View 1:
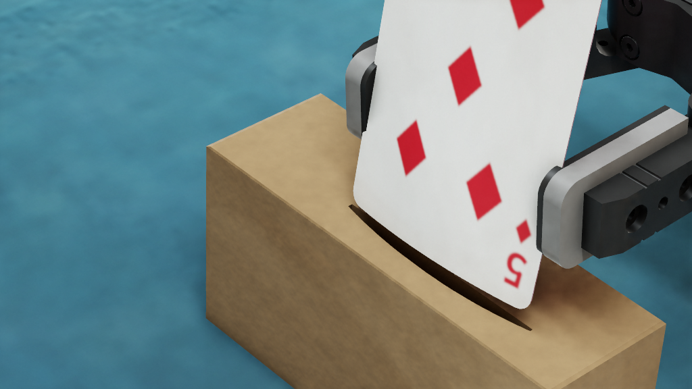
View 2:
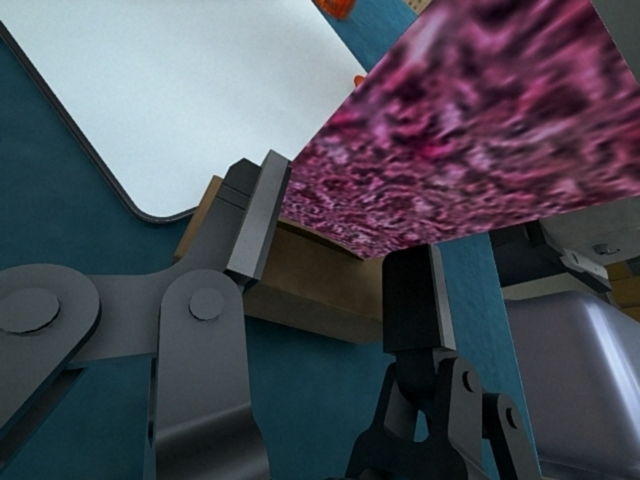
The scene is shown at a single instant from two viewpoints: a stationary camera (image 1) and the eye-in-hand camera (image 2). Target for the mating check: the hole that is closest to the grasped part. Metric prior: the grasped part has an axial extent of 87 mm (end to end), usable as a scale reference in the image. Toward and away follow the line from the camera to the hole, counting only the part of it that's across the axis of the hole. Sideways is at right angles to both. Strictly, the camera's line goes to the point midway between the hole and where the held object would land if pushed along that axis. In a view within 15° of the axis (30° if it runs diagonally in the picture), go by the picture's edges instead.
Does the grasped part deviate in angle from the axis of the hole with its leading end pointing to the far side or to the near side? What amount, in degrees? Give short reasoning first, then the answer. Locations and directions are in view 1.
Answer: Leading end at (432, 256)
50 mm back along its center line: (474, 46)
If it were straight, that would be at (448, 63)
The difference has a component of 22.8 px to the far side
At about 2.65 px/mm, that's 22.8 / 2.65 = 8.6 mm
Its back end leans asin(8.6 / 50) = 10° that way, so its leading end points to the near side
So: near side, 10°
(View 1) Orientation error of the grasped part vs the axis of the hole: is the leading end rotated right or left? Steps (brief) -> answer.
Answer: Leading end at (432, 256)
50 mm back along its center line: (474, 46)
If it were straight, that would be at (448, 63)
The difference has a component of 25.1 px right
At about 4.89 px/mm, that's 25.1 / 4.89 = 5.1 mm
Its back end leans asin(5.1 / 50) = 6° that way, so its leading end points left
So: left
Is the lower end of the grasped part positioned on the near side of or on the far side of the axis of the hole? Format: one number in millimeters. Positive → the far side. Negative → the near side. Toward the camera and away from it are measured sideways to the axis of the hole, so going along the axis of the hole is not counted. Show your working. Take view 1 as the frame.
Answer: View 1: leading end at (432, 256), hole at (432, 268)
View 2: leading end at (315, 233), hole at (311, 236)
Let g be the gap along the axis, d the offset away from view 1's camera, and s the offset to the right in view 1
s ≈ -0.2 mm
In view 1 it looks 2.7 mm out along the axis: 0.78 g + 0.62 d = 2.7
In view 2 it looks 0.1 mm across the axis (down is positive): 0.97 d - 0.25 s = 0.1
Solving: g = 3.4 mm, d = 0.1 mm
So: 0.1
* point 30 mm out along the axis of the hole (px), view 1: (441, 156)
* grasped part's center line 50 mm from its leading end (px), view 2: (410, 188)
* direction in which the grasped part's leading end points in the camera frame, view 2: [-0.49, 0.20, 0.85]
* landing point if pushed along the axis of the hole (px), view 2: (312, 236)
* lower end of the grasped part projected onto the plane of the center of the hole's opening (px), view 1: (431, 268)
